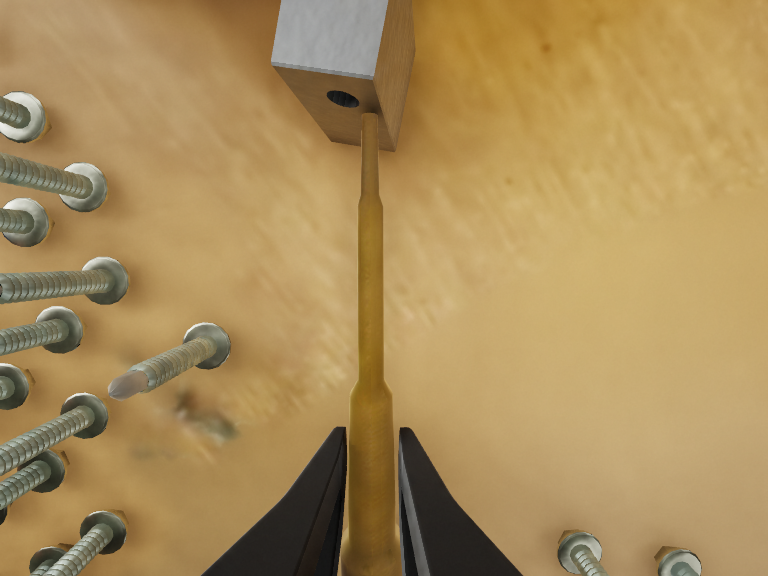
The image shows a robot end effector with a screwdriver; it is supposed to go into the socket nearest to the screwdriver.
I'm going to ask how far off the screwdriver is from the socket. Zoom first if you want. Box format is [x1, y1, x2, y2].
[270, 40, 460, 230]
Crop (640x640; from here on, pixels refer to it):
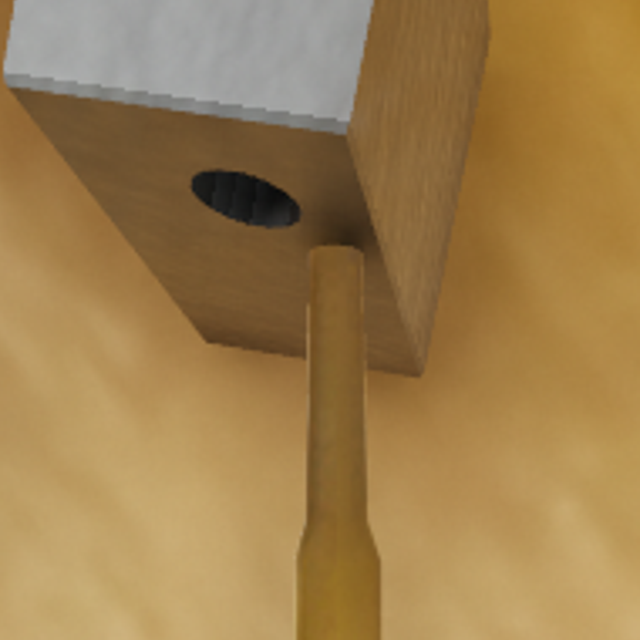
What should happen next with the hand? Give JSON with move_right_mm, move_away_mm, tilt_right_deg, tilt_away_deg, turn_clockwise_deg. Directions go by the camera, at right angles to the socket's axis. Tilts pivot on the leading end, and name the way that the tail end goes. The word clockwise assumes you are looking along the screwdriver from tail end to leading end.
{"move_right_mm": -6.1, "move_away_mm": -3.0, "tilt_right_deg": -12, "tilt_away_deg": -5, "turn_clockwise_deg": 0}
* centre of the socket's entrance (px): [246, 200]
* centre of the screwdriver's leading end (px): [335, 253]
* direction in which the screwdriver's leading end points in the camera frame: [0.00, -0.98, -0.18]
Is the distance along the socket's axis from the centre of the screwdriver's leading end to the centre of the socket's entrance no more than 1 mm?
yes
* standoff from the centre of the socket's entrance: 0.7 mm
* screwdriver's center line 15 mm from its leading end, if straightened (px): [291, 483]
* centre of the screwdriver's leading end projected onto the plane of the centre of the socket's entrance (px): [337, 243]
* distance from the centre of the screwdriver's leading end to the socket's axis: 6.8 mm
